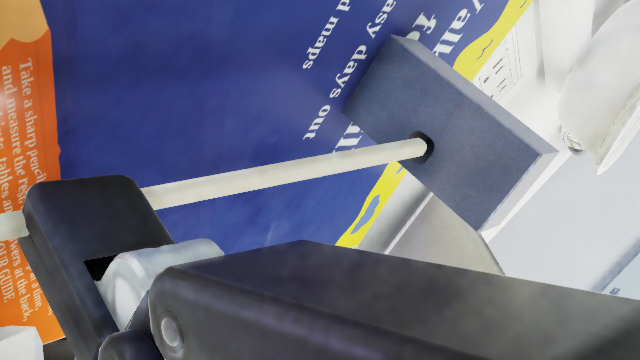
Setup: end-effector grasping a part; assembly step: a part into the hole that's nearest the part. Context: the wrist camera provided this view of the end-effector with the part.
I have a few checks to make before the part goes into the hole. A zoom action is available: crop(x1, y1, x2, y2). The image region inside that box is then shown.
crop(360, 90, 500, 230)
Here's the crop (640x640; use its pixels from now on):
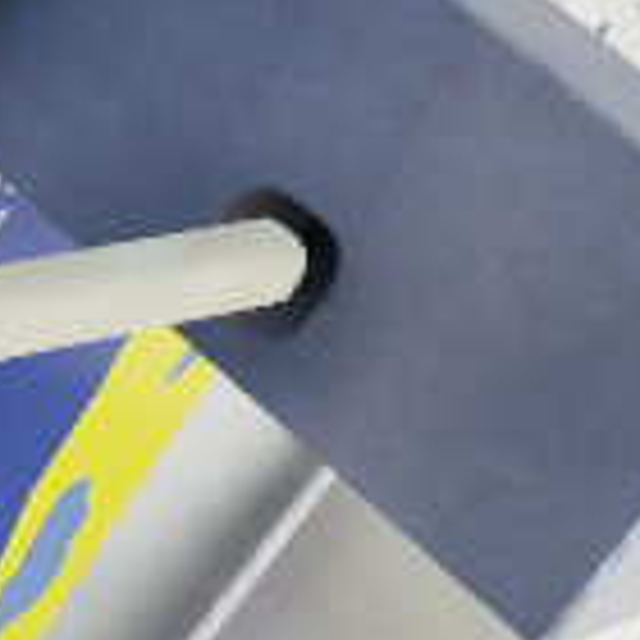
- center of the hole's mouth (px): [268, 263]
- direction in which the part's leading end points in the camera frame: [0.67, -0.14, 0.73]
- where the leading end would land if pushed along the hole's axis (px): [319, 255]
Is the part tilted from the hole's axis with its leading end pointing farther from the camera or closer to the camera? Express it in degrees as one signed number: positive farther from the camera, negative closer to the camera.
-9.9
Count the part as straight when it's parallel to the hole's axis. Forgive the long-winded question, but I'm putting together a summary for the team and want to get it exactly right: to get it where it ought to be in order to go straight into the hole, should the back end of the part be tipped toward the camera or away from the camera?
Toward
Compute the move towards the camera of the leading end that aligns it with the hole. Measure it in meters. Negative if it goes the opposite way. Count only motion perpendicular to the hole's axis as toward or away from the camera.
-0.004
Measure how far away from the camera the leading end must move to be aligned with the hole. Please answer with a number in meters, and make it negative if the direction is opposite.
+0.004
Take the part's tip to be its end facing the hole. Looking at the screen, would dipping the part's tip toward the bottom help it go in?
Yes
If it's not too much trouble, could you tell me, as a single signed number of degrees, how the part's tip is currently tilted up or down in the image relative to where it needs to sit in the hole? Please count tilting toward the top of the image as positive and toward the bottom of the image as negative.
+3.4°
